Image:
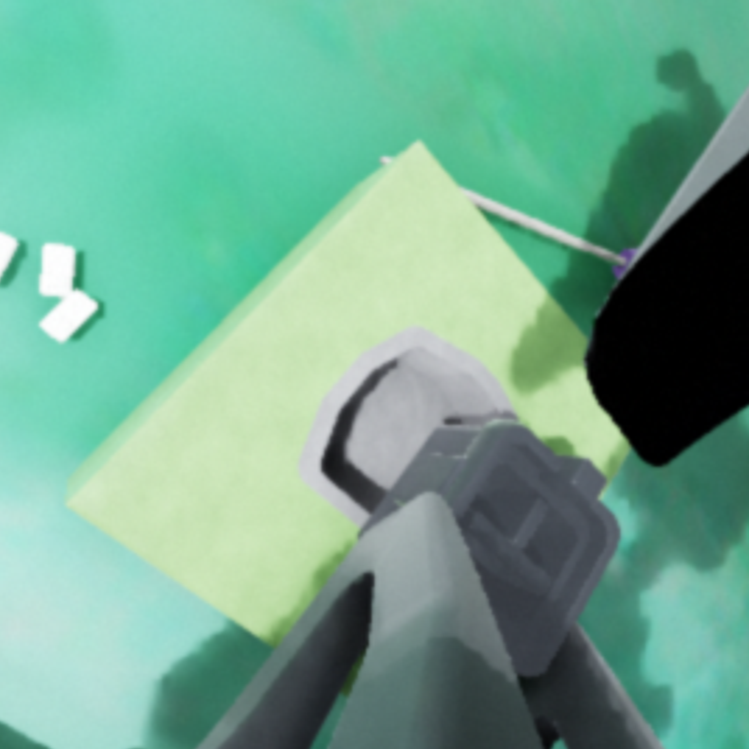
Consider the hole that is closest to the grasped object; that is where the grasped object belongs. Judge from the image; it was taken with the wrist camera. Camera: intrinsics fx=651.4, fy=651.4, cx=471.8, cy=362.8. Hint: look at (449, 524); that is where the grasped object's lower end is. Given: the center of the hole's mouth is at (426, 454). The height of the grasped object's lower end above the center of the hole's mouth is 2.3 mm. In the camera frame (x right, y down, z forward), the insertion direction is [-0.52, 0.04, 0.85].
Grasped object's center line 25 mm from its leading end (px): (534, 552)
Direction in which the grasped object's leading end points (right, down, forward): [-0.52, 0.05, 0.85]
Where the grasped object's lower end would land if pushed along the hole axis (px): (443, 522)

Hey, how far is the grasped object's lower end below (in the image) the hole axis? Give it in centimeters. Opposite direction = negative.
+1.08

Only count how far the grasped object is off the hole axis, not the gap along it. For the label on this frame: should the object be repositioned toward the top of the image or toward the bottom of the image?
Top

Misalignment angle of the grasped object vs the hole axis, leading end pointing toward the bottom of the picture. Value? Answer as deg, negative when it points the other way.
0

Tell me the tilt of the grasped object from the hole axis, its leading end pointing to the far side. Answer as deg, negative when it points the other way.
0

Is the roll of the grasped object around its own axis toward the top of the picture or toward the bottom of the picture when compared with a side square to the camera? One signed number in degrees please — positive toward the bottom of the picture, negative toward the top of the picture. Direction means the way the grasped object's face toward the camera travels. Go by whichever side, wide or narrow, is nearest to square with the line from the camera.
-20

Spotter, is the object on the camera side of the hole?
No
